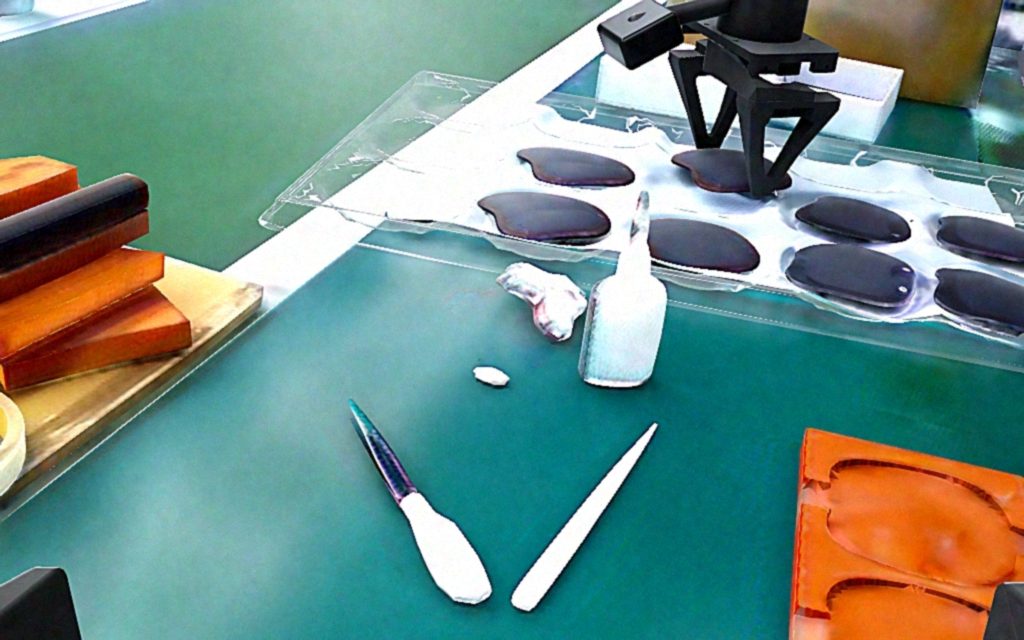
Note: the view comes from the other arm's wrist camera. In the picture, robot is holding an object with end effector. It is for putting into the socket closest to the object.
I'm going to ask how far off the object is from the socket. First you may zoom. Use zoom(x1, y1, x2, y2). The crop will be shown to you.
zoom(560, 50, 880, 370)
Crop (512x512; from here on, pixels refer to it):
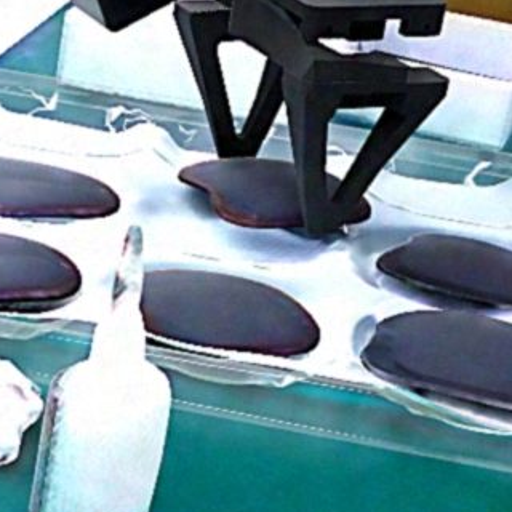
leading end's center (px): (272, 196)
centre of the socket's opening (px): (239, 221)
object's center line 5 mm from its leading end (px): (274, 186)
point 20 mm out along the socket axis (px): (248, 177)
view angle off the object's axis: 70°
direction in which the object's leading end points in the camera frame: [-0.08, 0.87, 0.48]
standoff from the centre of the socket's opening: 5.4 mm
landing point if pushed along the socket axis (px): (270, 208)
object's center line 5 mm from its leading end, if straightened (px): (274, 186)
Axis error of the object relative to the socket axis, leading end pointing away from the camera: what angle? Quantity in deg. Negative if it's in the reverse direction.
1
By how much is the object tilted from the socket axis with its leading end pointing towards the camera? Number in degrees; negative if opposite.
-1
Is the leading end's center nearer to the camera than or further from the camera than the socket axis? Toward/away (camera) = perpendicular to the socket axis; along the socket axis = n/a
further
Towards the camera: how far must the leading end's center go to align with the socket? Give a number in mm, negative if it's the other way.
23.5
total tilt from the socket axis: 2°
